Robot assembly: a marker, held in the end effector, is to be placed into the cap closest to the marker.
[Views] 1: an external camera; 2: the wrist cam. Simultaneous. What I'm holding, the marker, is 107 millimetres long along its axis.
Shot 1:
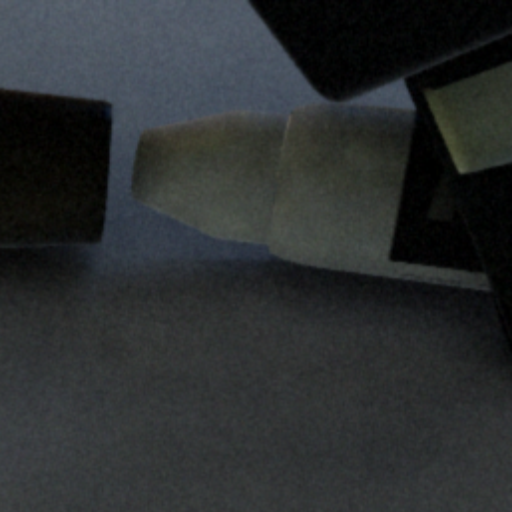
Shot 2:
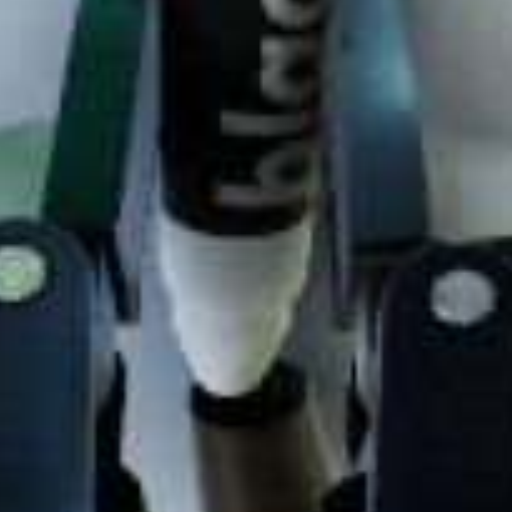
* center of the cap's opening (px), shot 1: [106, 173]
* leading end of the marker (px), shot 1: [139, 164]
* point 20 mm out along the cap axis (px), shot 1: [286, 180]
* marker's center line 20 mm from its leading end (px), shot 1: [318, 184]
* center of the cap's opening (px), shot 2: [247, 392]
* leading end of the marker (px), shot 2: [229, 376]
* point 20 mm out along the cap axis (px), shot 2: [226, 277]
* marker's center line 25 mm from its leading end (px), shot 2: [234, 223]
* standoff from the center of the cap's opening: 3.6 mm
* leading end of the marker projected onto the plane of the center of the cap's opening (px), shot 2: [232, 395]
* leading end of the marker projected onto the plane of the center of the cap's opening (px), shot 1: [107, 163]
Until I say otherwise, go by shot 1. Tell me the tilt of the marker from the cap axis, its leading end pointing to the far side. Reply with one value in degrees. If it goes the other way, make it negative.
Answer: +9
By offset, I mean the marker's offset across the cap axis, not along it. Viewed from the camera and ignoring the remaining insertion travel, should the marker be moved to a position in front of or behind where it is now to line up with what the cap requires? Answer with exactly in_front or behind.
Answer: in_front
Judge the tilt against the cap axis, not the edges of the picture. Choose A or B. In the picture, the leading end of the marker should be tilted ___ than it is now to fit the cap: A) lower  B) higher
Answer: A
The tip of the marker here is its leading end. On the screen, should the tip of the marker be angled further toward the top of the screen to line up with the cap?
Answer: No
